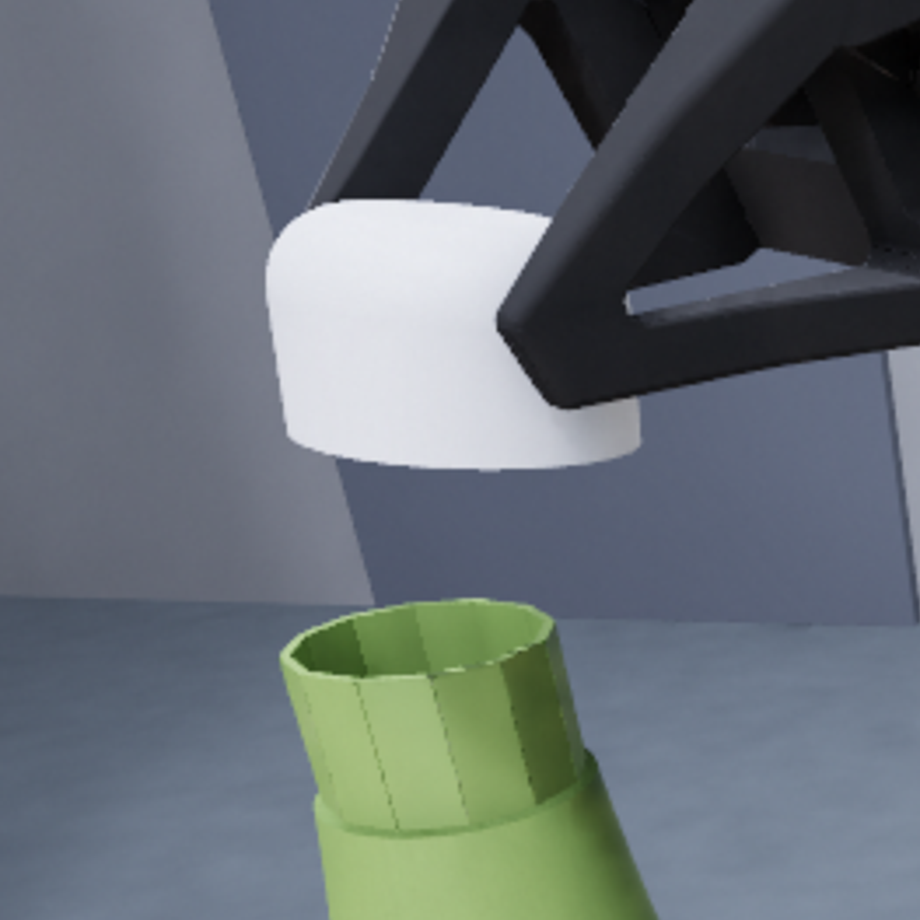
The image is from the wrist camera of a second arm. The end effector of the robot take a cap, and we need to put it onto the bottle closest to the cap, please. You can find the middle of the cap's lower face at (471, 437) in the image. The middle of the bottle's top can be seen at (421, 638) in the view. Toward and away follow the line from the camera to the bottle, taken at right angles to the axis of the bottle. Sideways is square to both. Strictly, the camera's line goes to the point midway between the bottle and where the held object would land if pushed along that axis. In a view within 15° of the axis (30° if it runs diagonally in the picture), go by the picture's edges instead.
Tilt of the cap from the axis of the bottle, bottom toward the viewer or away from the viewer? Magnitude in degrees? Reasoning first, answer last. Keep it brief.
If it were straight, the cap would be seen about 77° from end-on
It's seen about 79° from end-on
Its rear end leans 79 - 77 = 2° away from the viewer, so its bottom points toward the viewer
Final answer: 2° toward
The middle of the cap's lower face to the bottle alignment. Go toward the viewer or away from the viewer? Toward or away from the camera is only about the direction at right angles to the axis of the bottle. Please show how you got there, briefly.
Bottom at (471, 437), bottle at (421, 638)
Gap along the axis ≈ 34.8 mm
Pushed straight on, it lands at (526, 666)
Its miss has a component of 42.2 px toward the viewer
Scale that way ≈ 2.1 px/mm
Offset = 42.2 / 2.1 = 20.1 mm
Final answer: away
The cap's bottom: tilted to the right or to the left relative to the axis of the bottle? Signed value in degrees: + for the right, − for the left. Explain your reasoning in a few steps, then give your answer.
Bottom at (471, 437)
30 mm back along its center line: (446, 214)
If it were straight, that would be at (418, 214)
The difference has a component of 27.7 px to the right
At about 8.47 px/mm, that's 27.7 / 8.47 = 3.3 mm
Its rear end leans asin(3.3 / 30) = 6° that way, so its bottom points to the left
Final answer: -6
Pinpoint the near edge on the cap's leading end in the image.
(484, 469)
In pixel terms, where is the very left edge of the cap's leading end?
(288, 434)
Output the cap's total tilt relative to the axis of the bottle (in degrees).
6
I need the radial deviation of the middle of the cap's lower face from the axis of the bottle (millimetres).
23.9
